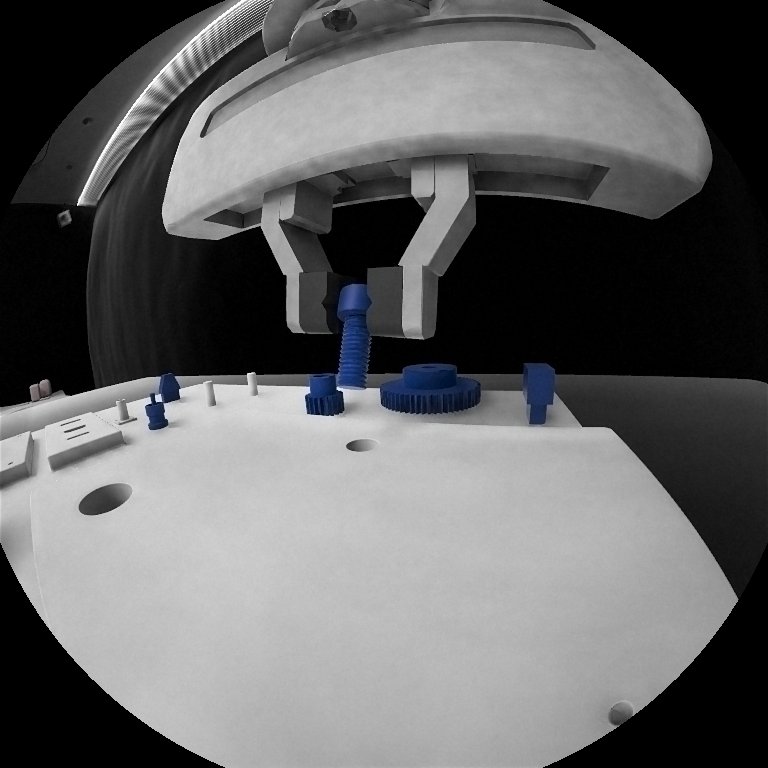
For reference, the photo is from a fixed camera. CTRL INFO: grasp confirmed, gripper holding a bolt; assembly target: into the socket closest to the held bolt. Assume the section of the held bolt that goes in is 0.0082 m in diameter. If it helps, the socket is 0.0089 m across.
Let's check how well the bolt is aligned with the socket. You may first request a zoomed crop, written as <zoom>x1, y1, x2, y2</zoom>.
<zoom>220, 250, 470, 500</zoom>
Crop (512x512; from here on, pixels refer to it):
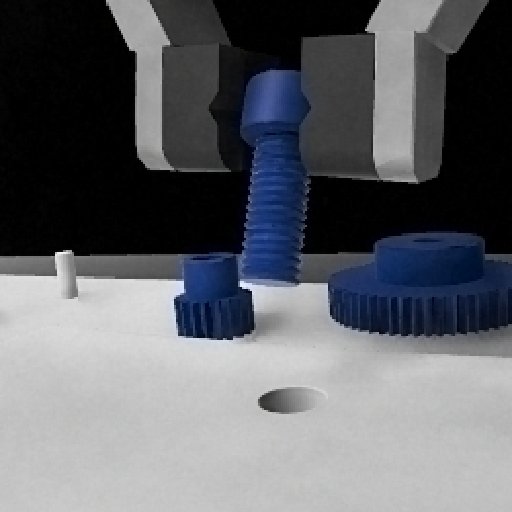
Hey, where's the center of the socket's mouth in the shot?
[292, 398]
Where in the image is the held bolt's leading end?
[269, 283]
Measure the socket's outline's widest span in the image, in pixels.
65 px
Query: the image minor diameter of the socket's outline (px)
25 px
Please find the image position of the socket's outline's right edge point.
[325, 395]
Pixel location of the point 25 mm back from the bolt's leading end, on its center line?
[289, 107]
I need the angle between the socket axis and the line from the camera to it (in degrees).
67.5 degrees
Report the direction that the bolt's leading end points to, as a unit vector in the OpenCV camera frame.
[-0.09, 0.99, -0.14]
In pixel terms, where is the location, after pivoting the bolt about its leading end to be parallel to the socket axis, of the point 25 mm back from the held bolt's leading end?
[255, 91]
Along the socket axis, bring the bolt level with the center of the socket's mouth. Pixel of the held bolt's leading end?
[279, 395]
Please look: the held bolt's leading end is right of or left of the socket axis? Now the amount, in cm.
left, 0.17 cm
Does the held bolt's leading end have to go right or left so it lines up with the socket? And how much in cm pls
right, 0.17 cm
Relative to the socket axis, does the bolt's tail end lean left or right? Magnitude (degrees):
right, 10.5 degrees
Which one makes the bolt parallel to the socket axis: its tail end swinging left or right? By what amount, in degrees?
left, 10.5 degrees
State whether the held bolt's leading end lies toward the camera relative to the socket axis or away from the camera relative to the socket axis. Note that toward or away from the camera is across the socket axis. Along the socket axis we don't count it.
away
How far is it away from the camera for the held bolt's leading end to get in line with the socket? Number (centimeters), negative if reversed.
-0.13
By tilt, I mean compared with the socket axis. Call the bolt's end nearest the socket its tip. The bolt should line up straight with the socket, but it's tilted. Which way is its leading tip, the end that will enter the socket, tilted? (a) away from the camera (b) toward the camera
b
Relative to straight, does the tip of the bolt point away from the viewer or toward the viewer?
toward
